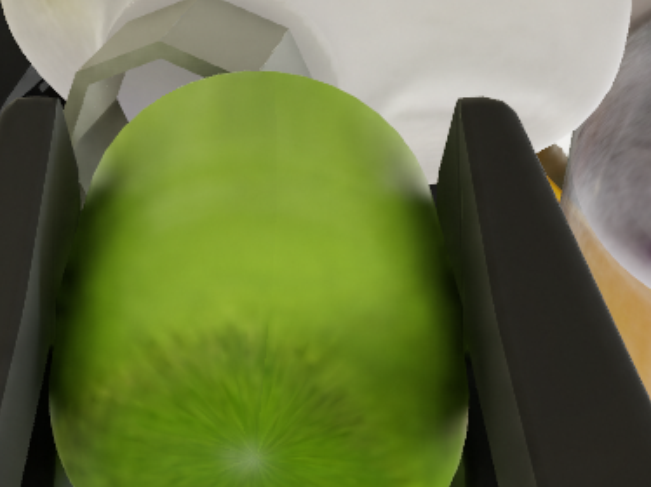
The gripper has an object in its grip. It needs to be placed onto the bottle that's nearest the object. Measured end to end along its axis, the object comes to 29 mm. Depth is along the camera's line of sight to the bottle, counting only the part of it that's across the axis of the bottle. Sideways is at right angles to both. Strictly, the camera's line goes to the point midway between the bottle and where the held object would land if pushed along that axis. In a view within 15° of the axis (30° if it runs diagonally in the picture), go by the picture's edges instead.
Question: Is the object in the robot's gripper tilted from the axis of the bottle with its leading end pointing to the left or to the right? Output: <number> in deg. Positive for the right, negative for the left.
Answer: -10

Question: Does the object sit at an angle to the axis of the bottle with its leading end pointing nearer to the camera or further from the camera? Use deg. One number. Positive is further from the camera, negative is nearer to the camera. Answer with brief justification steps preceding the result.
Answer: Leading end at (258, 233)
20 mm back along its center line: (257, 372)
If it were straight, that would be at (180, 383)
The difference has a component of 44.9 px nearer to the camera
At about 13.2 px/mm, that's 44.9 / 13.2 = 3.4 mm
Its rear end leans asin(3.4 / 20) = 10° that way, so its leading end points further from the camera
Answer: 10

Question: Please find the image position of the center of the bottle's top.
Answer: (168, 161)

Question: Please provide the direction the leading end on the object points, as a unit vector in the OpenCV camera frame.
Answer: [0.07, -0.27, 0.96]

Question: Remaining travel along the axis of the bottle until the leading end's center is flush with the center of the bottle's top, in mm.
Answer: 9.5 mm

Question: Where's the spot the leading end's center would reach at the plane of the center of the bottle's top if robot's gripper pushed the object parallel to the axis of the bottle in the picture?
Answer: (287, 179)

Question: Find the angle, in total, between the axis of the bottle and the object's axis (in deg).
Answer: 14 deg
